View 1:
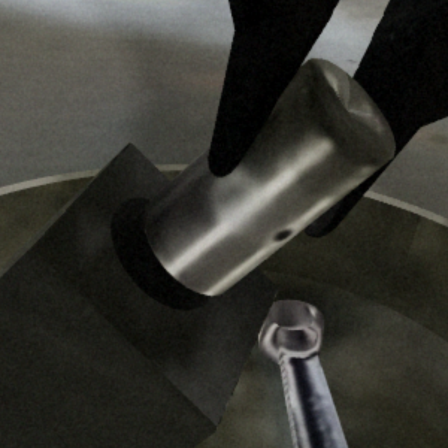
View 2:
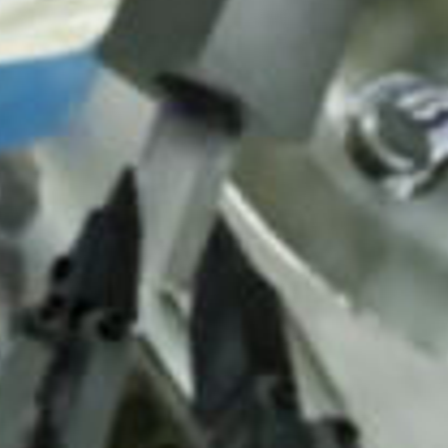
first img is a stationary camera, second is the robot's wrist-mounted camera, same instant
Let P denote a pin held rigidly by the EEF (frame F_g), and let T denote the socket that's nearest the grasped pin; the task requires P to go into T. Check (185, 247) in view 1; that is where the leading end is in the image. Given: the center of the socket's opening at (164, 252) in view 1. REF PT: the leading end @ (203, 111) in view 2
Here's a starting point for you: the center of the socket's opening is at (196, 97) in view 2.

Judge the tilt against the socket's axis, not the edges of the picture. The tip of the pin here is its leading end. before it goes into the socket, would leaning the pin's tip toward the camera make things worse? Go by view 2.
no
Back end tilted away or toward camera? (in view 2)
toward
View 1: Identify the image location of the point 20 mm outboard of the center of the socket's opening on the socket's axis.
(228, 196)
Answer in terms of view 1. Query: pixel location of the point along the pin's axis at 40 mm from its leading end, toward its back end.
(328, 127)
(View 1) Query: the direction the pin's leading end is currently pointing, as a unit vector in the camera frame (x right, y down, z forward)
[-0.70, 0.63, 0.34]
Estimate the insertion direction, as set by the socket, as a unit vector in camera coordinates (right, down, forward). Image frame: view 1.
[-0.67, 0.62, 0.42]
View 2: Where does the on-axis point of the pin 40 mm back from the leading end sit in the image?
(151, 252)
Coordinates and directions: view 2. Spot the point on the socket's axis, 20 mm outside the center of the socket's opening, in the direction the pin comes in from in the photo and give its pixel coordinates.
(166, 162)
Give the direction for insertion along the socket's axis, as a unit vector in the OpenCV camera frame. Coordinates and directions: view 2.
[0.40, -0.86, 0.32]
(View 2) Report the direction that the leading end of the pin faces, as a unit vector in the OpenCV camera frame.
[0.33, -0.87, 0.36]
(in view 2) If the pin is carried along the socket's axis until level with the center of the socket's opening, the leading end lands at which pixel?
(208, 101)
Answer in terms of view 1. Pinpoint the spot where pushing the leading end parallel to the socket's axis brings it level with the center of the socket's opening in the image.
(176, 254)
